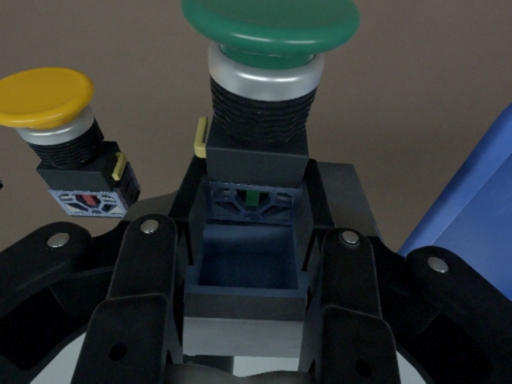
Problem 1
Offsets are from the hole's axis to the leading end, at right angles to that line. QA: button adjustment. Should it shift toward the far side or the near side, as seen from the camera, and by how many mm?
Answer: Near side, 20 mm

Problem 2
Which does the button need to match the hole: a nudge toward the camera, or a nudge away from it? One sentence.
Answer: It needs a nudge toward the camera.

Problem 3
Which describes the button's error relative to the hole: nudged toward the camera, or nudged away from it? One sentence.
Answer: It's nudged away from the camera.

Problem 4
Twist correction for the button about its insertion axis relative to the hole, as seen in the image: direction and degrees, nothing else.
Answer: counterclockwise 2°

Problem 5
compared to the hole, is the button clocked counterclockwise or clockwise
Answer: clockwise

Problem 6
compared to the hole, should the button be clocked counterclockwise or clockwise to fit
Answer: counterclockwise

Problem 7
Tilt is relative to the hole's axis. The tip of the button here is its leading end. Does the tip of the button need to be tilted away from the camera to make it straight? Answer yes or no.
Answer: no
